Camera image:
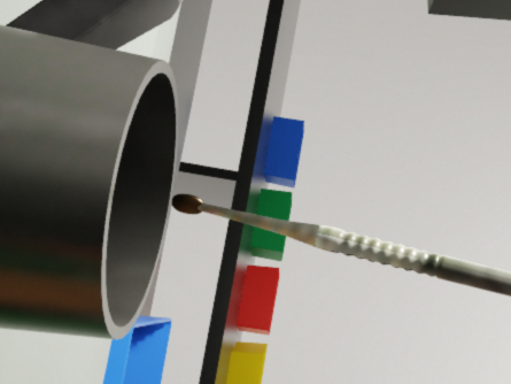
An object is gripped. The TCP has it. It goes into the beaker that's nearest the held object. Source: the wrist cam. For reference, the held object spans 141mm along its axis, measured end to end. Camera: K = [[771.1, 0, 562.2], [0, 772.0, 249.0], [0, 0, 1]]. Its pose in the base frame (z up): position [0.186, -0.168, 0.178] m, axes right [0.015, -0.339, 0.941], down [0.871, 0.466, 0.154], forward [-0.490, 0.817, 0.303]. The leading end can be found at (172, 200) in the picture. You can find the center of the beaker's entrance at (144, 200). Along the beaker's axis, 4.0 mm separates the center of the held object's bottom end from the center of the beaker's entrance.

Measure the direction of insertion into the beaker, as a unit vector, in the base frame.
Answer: [0.00, 0.00, -1.00]
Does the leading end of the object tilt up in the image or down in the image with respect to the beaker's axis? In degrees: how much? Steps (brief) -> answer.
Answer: Leading end at (172, 200)
50 mm back along its center line: (464, 273)
If it were straight, that would be at (465, 246)
The difference has a component of 25.9 px down in the image
At about 5.54 px/mm, that's 25.9 / 5.54 = 4.7 mm
Its back end leans asin(4.7 / 50) = 5° that way, so its leading end points up in the image
Answer: up, 5°
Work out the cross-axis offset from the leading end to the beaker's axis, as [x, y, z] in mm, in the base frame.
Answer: [0.8, -0.1, 0.0]
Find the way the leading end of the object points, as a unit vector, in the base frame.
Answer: [-0.17, 0.11, -0.98]
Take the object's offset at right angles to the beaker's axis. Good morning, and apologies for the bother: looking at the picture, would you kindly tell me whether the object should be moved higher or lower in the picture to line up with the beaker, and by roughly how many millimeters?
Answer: Lower, by 0.7 mm
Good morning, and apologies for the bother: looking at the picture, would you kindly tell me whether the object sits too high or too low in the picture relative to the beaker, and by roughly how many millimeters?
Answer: Too high, by 0.7 mm
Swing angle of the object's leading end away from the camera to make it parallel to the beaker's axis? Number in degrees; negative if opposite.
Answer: -10
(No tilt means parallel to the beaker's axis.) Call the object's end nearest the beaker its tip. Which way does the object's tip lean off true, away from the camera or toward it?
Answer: Away
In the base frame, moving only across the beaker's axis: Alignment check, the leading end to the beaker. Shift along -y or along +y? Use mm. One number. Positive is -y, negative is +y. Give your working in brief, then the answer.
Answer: Move down in the image ≈ 0.7 mm, along [0.87, 0.50, 0.00]
Move farther from the camera ≈ -0.5 mm, along [-0.50, 0.87, 0.00]
y: 0.7 × 0.5 + -0.5 × 0.87 = -0.1 mm
Answer: 0.1
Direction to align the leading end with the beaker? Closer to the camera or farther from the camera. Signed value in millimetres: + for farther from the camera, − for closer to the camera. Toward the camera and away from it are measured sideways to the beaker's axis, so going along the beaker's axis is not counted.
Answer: -0.5
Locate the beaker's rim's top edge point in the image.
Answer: (166, 73)
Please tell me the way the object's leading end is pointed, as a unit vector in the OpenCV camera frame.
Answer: [-0.96, -0.25, -0.12]
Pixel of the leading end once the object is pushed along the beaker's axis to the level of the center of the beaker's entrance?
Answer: (146, 196)
